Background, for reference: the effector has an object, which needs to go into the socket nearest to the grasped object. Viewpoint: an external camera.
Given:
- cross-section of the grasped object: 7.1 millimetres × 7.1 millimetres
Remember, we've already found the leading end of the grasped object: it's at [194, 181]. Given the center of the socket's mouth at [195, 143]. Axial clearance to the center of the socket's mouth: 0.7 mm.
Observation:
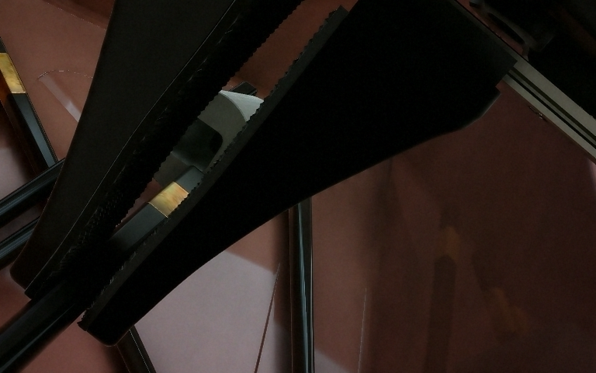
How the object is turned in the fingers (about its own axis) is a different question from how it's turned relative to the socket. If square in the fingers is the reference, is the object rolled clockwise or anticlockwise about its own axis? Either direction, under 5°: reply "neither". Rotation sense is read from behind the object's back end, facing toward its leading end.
neither
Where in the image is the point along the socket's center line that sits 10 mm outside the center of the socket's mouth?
[183, 144]
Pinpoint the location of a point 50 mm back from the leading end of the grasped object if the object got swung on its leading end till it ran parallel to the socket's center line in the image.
[118, 195]
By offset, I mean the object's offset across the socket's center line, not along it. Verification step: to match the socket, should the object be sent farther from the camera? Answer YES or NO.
NO
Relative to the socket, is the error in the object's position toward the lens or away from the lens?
Away from the lens
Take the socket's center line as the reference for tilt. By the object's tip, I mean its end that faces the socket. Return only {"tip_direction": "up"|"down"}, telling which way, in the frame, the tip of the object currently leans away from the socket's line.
{"tip_direction": "up"}
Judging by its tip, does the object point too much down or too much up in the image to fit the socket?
up
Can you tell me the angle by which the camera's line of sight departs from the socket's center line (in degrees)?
17.0°
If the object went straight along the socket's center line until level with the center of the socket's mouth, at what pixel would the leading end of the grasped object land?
[194, 181]
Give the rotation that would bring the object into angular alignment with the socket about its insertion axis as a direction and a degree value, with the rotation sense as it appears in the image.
anticlockwise 6.3 deg
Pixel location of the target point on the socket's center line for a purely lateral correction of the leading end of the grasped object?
[195, 143]
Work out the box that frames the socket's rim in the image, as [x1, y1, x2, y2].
[165, 112, 226, 175]
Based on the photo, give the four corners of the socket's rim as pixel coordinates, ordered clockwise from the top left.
[189, 112], [226, 137], [201, 175], [165, 149]
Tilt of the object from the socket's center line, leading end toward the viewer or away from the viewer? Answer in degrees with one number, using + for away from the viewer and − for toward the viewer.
1.0
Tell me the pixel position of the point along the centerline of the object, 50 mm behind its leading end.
[129, 240]
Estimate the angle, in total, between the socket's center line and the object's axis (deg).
10.3°
